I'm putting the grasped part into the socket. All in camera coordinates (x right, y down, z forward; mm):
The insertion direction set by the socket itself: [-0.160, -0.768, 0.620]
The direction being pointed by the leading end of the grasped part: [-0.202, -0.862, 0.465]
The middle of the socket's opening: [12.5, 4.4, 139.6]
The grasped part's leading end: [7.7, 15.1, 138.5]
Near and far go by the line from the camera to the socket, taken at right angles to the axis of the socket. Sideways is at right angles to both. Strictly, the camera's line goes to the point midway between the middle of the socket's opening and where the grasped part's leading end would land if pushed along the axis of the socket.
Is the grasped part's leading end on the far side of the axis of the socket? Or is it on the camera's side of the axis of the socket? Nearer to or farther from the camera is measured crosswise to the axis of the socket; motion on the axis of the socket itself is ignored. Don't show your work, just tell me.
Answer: Far side
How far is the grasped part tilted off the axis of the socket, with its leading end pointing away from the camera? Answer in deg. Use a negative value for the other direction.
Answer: -11
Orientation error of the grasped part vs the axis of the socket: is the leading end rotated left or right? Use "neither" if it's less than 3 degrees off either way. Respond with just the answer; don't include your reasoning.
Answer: neither
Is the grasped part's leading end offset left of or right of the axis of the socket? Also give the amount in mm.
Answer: Left, 7.2 mm
